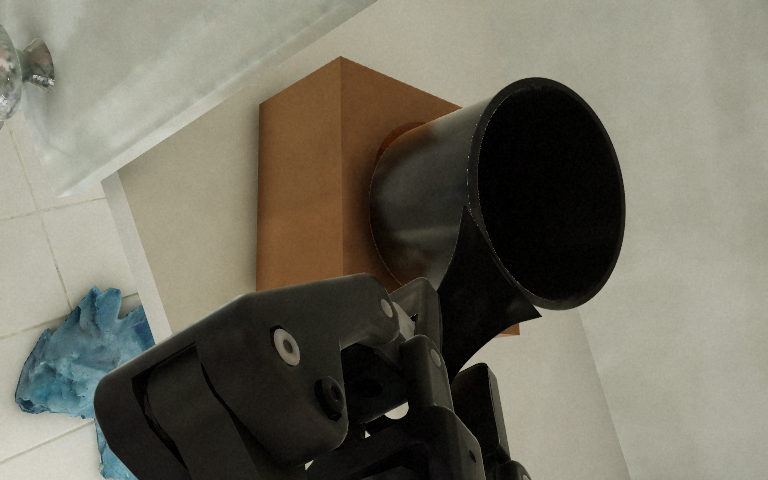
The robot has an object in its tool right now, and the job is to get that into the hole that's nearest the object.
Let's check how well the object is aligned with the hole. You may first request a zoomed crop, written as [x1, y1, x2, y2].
[260, 50, 620, 410]
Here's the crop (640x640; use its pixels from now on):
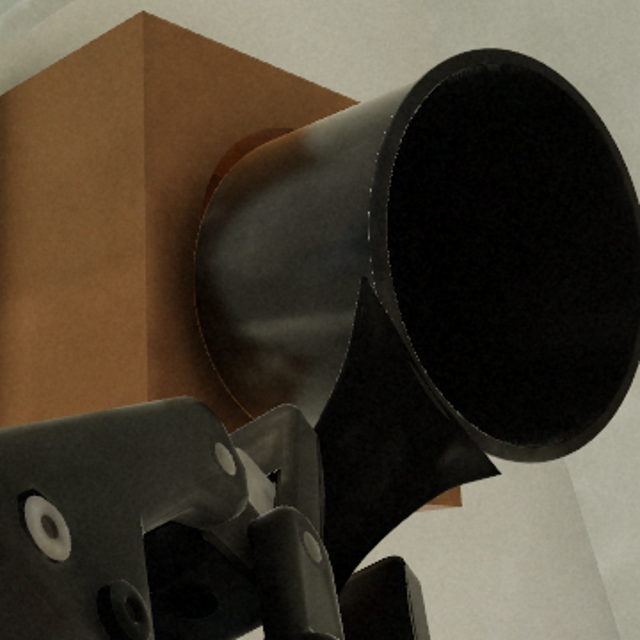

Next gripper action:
Swing the object's tail end 4 deg up in the image and 9 deg away from the camera, pivoting on its leading end. Shift the object 3.3 mm up in the image and 9.8 mm away from the camera. Then push it straight in.

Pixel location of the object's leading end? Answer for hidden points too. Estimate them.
[314, 292]

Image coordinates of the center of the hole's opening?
[313, 278]

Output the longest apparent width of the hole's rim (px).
313

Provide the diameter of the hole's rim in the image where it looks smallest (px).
200

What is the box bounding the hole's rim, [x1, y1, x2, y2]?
[198, 127, 410, 432]

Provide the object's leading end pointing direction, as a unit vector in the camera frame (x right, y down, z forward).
[-0.59, 0.09, 0.80]

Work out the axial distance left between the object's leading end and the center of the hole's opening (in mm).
7.1

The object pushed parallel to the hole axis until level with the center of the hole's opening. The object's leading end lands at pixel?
[291, 299]
